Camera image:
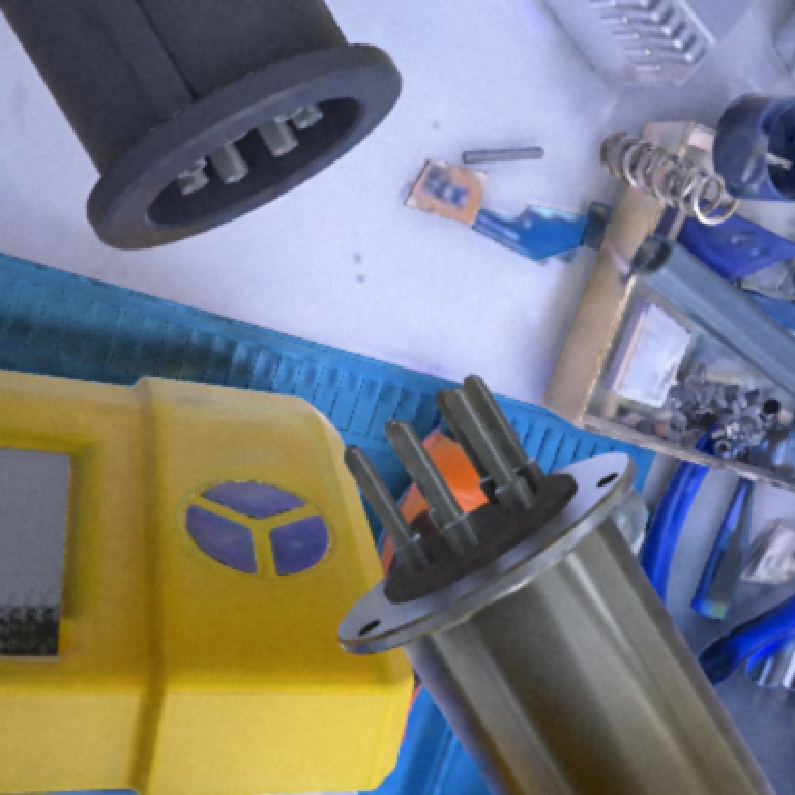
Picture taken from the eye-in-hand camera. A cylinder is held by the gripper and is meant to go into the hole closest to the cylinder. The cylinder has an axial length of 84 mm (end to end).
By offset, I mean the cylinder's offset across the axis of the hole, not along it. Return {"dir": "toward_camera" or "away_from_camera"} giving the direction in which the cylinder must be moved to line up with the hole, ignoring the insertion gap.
{"dir": "away_from_camera"}

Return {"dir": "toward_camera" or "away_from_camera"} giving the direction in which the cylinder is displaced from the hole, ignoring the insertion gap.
{"dir": "toward_camera"}
